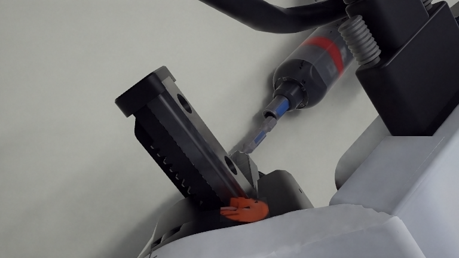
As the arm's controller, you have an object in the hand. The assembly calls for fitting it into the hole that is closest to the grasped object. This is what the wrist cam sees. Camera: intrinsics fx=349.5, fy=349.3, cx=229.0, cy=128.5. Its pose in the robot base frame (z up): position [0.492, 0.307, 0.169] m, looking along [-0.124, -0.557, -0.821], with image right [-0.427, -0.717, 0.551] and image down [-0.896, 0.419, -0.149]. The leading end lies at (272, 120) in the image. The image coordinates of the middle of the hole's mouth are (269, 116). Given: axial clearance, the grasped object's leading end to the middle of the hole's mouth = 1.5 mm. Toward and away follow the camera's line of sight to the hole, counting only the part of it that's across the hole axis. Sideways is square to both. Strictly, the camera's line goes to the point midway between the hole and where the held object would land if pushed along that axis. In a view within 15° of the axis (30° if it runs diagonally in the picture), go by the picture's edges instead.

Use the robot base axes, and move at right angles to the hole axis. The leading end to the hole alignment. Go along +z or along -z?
-z

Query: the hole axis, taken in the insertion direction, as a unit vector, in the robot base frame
[0.23, -0.97, 0.00]

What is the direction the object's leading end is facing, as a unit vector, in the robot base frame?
[0.23, -0.97, 0.00]

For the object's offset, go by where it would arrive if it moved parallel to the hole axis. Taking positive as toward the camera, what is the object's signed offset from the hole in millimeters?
+1.7 mm

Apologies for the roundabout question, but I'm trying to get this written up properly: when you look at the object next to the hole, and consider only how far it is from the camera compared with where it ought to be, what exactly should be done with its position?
Move it farther from the camera
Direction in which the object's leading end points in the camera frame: [0.60, -0.61, 0.52]
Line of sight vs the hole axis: 53°
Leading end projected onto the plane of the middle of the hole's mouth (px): (274, 118)
